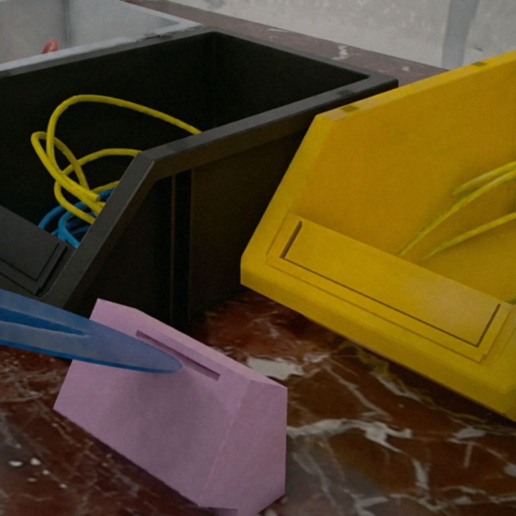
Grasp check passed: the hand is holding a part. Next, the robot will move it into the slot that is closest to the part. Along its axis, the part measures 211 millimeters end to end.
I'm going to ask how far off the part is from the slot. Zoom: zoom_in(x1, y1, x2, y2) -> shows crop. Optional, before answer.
zoom_in(10, 220, 290, 500)
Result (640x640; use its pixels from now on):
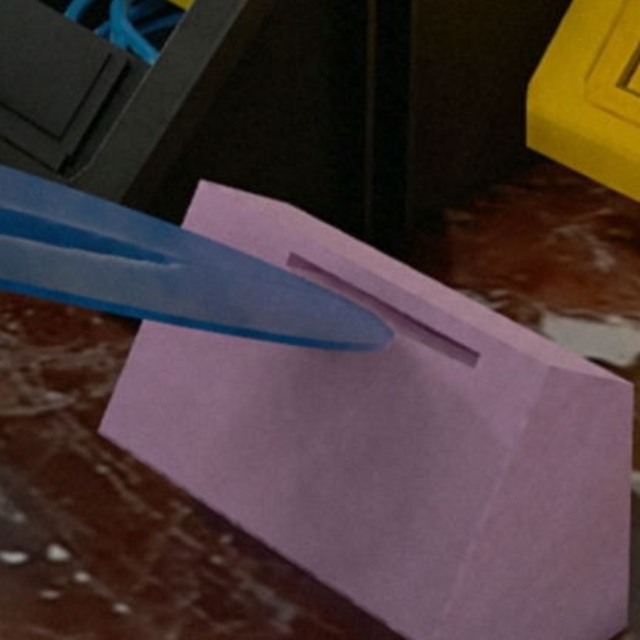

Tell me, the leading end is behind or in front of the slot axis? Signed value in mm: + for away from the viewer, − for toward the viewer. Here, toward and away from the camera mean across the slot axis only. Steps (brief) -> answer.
Leading end at (356, 308), slot at (378, 310)
Gap along the axis ≈ 4.8 mm
Pushed straight in, it lands at (380, 313)
Its miss has a component of 3.0 px toward the viewer
Scale that way ≈ 5.9 px/mm
Offset = 3.0 / 5.9 = 0.5 mm
Answer: -0.5
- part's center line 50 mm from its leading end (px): (57, 234)
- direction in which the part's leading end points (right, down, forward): [0.58, 0.24, 0.78]
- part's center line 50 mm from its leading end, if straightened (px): (59, 239)
